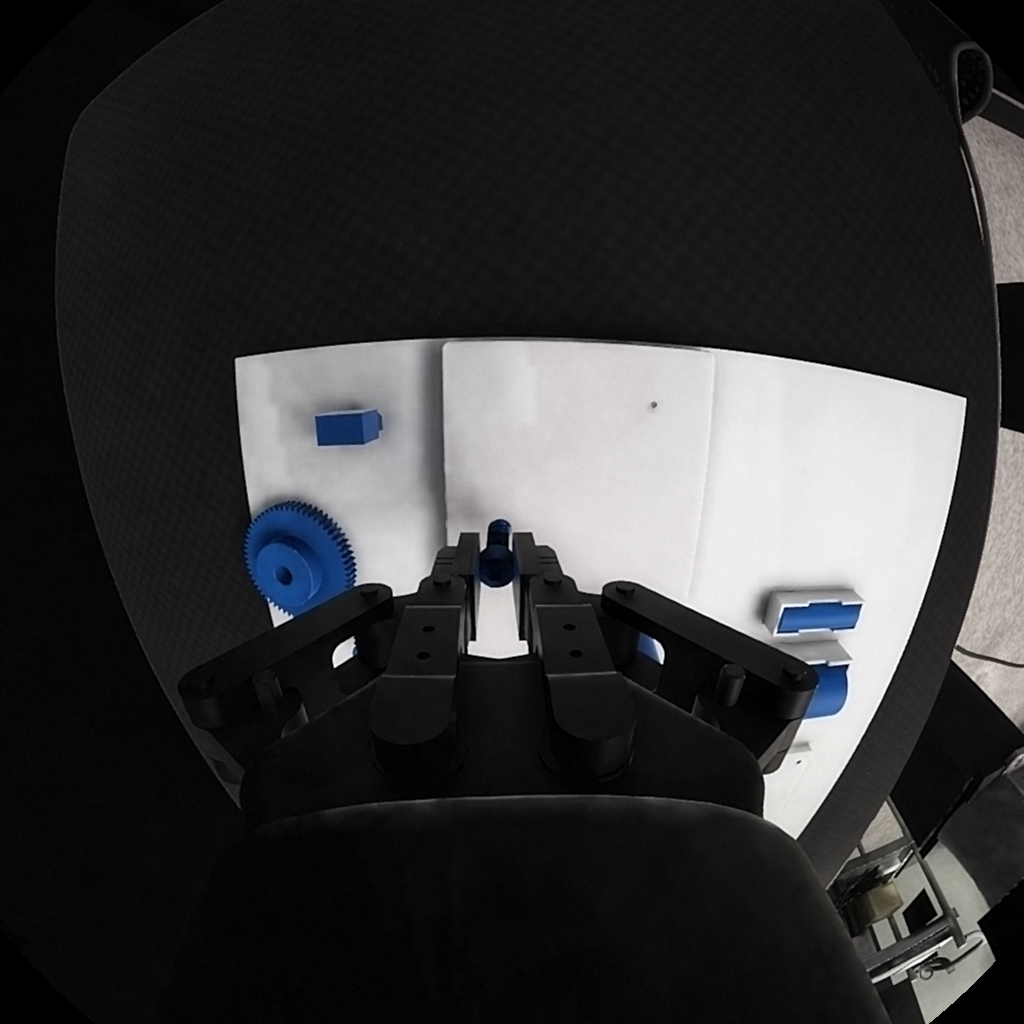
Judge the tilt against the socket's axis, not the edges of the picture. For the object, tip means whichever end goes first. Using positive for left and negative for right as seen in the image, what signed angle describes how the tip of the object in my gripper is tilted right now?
9°
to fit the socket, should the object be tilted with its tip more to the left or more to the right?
right
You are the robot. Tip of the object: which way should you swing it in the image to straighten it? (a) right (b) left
a
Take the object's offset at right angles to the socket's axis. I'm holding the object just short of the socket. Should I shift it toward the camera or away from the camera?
I should shift it away from the camera.
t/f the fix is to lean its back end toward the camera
true
